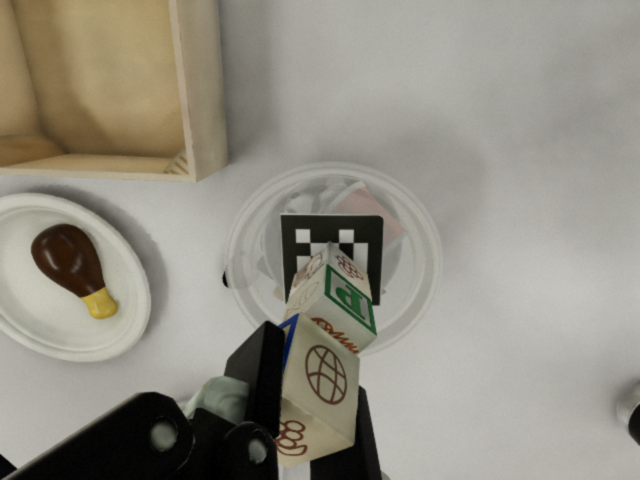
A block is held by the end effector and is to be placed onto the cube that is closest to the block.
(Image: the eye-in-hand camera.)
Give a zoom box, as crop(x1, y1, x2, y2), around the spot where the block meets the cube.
crop(160, 190, 450, 480)
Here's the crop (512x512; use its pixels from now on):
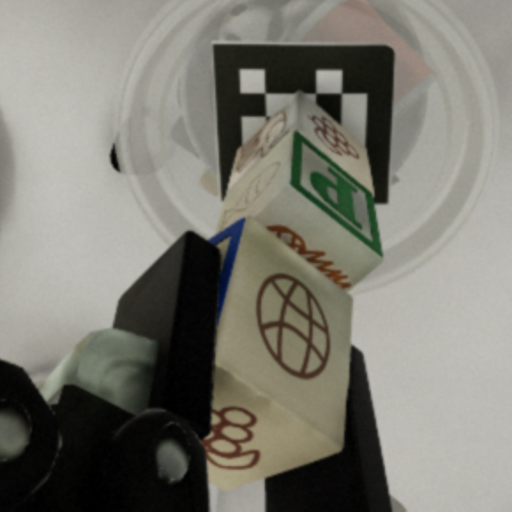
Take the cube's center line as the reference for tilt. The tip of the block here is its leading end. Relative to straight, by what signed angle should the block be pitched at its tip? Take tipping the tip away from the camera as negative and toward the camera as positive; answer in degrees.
-14°
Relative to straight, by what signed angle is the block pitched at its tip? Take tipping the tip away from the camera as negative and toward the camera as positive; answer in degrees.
+14°
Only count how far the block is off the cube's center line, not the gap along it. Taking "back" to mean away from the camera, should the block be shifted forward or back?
back
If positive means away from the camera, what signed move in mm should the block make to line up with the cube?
+6.3 mm
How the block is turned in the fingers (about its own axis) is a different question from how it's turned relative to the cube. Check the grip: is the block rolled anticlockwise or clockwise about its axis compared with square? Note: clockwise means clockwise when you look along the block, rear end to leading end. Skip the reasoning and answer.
Clockwise
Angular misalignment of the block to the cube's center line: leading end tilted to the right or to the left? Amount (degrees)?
Right, 4°
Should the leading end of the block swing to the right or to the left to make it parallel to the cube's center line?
Left
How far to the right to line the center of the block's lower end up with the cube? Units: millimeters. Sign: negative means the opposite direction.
8.8
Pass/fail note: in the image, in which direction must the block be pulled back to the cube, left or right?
Right
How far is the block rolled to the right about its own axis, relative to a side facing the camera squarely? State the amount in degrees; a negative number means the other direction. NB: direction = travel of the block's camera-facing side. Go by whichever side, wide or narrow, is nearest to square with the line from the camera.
35
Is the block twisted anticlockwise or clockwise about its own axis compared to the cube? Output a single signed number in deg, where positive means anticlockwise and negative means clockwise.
-5
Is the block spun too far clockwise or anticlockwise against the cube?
clockwise
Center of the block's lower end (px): x=251, y=285
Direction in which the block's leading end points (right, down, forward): [0.14, -0.56, 0.82]
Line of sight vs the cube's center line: 37°
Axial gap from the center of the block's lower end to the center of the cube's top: 17.0 mm
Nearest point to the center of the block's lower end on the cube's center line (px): x=292, y=315
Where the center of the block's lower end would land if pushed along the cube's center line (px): x=258, y=236
